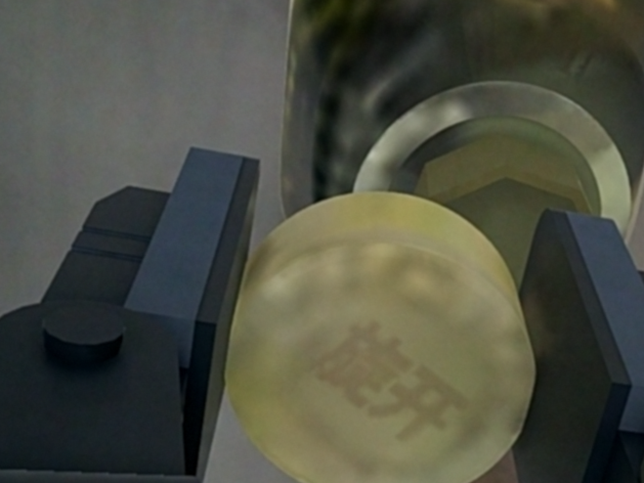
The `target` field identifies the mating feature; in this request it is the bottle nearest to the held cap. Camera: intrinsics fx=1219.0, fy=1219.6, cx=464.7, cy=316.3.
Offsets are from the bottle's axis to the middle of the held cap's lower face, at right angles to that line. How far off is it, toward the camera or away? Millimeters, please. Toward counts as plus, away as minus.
+4.2 mm
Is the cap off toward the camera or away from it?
toward
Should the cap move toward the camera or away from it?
away
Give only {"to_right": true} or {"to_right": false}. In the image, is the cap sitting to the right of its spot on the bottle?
{"to_right": false}
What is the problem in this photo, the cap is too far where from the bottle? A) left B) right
A
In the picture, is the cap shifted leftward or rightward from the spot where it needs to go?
It's shifted leftward.
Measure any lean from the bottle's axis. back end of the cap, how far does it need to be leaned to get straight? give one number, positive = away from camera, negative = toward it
+2°
